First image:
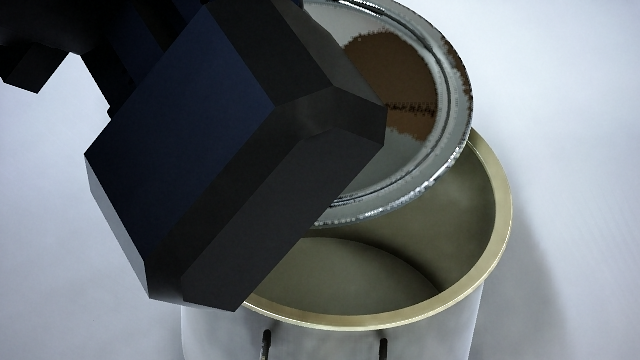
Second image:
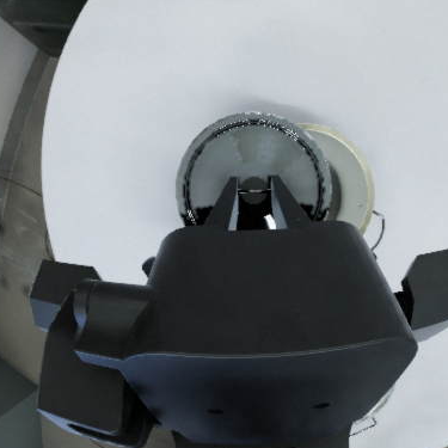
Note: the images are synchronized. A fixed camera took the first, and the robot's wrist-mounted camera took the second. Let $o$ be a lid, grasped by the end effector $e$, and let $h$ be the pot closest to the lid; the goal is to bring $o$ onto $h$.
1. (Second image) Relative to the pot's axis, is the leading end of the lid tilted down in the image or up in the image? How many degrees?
up, 3 degrees
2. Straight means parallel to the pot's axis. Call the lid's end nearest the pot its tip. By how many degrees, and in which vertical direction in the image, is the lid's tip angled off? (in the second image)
3° up
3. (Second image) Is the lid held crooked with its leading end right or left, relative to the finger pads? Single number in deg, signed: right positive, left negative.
0
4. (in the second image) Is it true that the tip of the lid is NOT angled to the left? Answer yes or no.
no
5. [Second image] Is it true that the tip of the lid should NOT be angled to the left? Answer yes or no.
yes
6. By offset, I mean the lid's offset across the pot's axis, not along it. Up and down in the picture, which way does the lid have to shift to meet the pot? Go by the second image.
Down
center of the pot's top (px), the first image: (338, 190)
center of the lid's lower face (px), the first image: (301, 98)
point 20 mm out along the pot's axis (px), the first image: (343, 138)
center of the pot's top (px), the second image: (305, 196)
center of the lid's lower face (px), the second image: (253, 190)
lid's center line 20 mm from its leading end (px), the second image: (254, 191)
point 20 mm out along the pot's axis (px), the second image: (311, 196)
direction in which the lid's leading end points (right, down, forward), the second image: [0.05, 0.09, 0.99]
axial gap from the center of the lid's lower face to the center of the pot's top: 4.7 mm
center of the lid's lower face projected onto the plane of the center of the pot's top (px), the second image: (254, 190)
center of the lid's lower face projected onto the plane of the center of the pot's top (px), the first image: (300, 110)
